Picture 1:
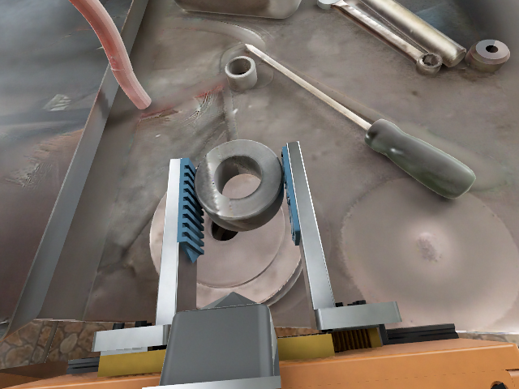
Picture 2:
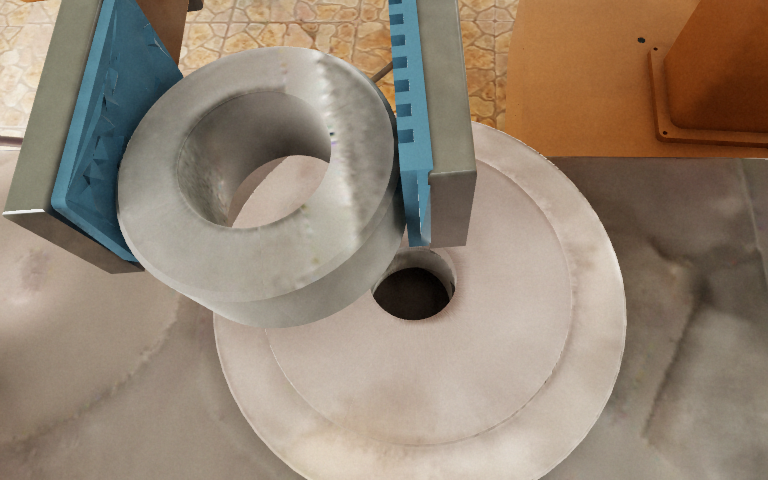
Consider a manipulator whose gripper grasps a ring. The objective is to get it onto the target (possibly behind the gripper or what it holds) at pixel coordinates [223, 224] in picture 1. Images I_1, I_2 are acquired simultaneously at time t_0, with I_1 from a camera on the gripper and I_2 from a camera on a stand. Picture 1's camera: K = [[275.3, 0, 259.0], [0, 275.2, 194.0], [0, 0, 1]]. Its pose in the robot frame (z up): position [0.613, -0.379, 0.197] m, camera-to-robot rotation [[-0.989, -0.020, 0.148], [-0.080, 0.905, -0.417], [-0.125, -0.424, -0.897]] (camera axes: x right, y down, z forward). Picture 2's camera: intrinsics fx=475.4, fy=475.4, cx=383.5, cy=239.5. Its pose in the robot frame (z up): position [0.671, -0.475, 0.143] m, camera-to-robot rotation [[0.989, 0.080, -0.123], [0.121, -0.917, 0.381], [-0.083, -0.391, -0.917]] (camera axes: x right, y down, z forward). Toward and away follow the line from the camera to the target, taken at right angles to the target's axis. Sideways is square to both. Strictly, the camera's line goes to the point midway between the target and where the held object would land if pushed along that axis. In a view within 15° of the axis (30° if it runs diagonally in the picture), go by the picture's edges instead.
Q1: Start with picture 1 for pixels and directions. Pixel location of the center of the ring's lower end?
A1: (243, 192)
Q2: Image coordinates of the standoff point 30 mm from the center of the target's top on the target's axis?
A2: (211, 207)
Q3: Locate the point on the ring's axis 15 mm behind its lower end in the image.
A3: (238, 179)
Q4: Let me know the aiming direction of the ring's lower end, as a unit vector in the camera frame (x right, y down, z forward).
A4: [0.11, 0.43, 0.90]
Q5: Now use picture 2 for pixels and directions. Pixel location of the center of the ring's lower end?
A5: (289, 210)
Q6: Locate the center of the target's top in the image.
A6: (412, 275)
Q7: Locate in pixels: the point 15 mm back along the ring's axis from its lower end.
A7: (261, 166)
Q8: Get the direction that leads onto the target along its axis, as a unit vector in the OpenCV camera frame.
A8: [0.08, 0.39, 0.92]
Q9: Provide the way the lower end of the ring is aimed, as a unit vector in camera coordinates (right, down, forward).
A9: [0.10, 0.39, 0.92]
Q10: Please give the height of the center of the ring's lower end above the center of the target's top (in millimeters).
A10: 42.0 mm
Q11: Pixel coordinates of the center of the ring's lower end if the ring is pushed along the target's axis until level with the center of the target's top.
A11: (332, 282)
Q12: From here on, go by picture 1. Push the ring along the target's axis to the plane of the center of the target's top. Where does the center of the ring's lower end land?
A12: (254, 220)
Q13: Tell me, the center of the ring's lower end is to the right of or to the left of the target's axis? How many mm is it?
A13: right, 19.2 mm
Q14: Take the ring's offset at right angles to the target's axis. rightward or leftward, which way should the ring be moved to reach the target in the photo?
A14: leftward
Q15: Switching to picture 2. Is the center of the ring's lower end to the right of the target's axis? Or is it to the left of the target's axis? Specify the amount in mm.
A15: left, 20.2 mm
